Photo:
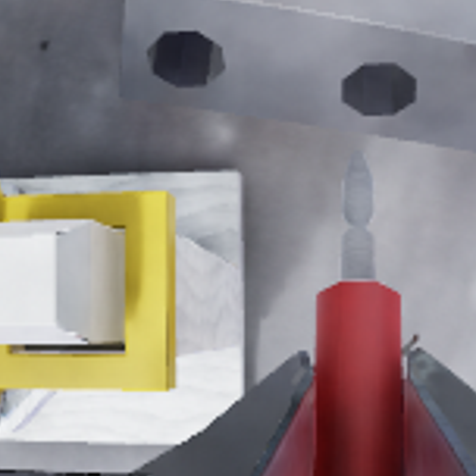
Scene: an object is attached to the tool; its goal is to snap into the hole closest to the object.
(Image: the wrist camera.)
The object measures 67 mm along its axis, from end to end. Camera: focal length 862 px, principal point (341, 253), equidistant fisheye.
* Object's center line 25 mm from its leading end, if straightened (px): (360, 264)
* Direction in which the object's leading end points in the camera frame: [0.01, -0.84, 0.55]
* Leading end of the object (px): (357, 153)
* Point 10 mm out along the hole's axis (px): (381, 126)
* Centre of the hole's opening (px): (379, 90)
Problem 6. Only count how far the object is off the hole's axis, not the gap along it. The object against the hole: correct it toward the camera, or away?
away
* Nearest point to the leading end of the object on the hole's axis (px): (382, 158)
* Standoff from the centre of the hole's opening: 18.4 mm
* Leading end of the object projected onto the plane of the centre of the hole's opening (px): (355, 85)
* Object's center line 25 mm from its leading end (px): (358, 265)
